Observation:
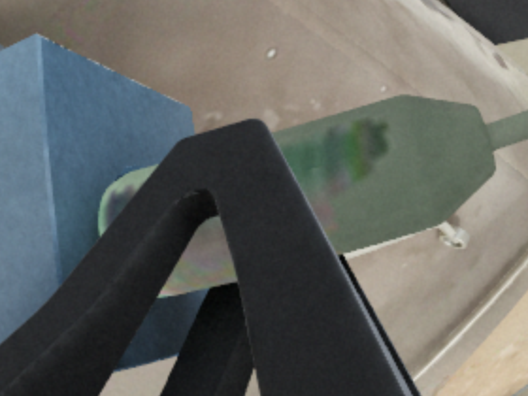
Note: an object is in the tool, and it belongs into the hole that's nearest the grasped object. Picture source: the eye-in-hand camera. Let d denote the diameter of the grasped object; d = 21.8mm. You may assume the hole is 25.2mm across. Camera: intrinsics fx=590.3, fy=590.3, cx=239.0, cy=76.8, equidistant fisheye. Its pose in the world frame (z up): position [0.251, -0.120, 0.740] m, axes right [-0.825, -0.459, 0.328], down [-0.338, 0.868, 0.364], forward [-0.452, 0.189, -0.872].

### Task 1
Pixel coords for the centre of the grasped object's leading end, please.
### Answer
[132, 238]
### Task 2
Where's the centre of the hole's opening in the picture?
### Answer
[150, 230]
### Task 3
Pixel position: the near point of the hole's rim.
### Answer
[112, 239]
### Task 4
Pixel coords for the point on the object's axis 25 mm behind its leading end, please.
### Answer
[267, 204]
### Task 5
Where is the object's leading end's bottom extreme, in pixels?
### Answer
[147, 296]
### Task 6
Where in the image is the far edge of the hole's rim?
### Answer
[181, 223]
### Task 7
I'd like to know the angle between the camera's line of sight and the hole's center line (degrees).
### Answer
59
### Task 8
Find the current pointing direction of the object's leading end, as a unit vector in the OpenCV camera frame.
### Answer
[-0.90, 0.31, 0.30]
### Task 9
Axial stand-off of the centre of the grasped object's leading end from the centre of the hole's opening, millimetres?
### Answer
2 mm
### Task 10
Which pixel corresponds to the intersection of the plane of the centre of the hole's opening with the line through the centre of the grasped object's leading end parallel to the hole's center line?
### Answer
[124, 239]
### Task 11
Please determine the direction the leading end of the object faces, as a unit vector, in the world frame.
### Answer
[0.51, 0.74, -0.44]
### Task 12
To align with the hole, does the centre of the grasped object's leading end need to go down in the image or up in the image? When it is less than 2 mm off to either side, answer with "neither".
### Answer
neither
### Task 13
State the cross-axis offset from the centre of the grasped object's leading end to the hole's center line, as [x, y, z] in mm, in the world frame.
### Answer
[-6.9, 0.6, -6.3]
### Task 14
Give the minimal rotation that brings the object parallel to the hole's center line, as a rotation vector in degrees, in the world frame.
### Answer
[-1, 1, 1]
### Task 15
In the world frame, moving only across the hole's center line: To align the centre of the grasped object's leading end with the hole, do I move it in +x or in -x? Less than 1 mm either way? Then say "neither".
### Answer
-x
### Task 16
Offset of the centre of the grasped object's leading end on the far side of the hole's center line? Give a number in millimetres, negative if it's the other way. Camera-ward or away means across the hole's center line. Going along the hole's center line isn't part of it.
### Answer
-9
